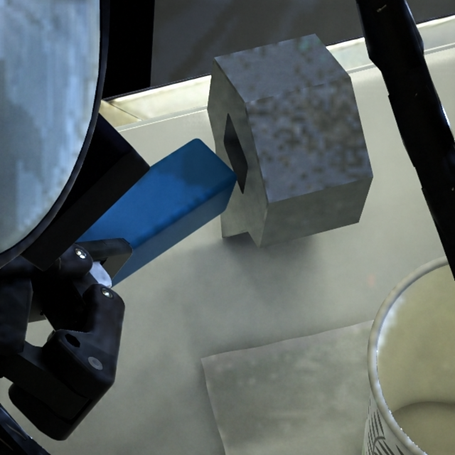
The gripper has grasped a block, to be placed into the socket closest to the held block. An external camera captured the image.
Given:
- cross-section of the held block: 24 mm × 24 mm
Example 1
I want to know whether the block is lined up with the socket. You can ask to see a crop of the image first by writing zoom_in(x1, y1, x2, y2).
zoom_in(70, 40, 330, 300)
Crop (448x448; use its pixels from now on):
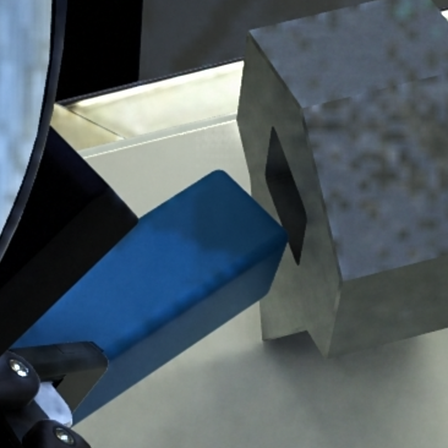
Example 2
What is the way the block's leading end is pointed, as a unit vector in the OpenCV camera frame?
[0.70, -0.48, 0.53]
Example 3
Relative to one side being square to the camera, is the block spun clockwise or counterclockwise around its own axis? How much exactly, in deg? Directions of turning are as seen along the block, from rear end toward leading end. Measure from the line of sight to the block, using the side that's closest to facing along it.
22° counterclockwise
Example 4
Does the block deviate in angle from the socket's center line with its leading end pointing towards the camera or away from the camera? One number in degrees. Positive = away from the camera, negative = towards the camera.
22
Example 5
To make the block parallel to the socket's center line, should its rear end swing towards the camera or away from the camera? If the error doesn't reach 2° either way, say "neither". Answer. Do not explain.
Away
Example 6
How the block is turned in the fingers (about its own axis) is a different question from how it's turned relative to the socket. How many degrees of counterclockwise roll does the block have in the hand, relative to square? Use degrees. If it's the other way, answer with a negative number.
2
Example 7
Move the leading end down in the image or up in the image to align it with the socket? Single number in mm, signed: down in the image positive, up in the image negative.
-5
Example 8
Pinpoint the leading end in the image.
(246, 229)
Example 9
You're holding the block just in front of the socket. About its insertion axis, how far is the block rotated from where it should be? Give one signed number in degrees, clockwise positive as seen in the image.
-3°
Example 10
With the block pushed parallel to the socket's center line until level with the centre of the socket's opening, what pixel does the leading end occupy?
(297, 216)
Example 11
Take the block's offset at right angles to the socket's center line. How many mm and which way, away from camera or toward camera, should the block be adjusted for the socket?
7 mm away from the camera.
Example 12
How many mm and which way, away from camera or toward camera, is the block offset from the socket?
7 mm toward the camera.
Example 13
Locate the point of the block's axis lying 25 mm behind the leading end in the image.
(166, 282)
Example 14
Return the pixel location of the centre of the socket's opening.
(285, 196)
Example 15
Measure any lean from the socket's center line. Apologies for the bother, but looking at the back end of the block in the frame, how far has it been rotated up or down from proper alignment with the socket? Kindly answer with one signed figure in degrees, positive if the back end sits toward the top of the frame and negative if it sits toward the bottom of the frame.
-16°
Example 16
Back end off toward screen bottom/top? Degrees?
Toward screen bottom, 16°
